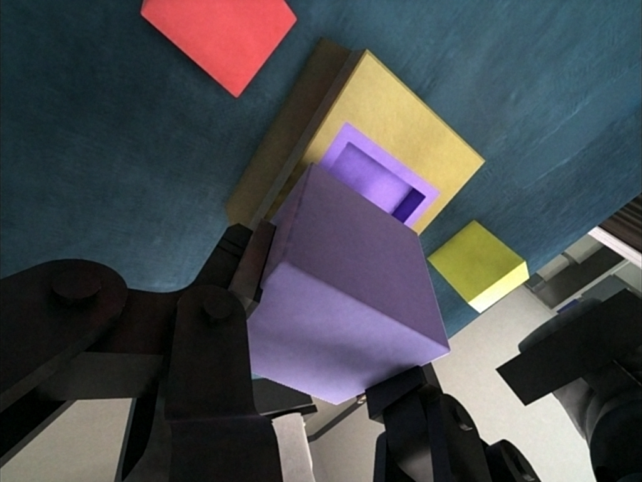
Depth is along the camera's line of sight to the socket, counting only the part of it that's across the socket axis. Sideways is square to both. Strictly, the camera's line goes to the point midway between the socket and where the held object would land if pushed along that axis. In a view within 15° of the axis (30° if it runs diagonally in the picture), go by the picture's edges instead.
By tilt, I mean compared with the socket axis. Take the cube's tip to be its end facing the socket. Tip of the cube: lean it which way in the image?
Left
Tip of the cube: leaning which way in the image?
Right
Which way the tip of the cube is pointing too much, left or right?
It points too much to the right.
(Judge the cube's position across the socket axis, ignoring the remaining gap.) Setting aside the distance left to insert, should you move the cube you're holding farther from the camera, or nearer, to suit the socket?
Farther
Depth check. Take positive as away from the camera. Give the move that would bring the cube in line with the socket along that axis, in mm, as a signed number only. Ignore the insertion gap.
+8
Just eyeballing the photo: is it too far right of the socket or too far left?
It's too far left.
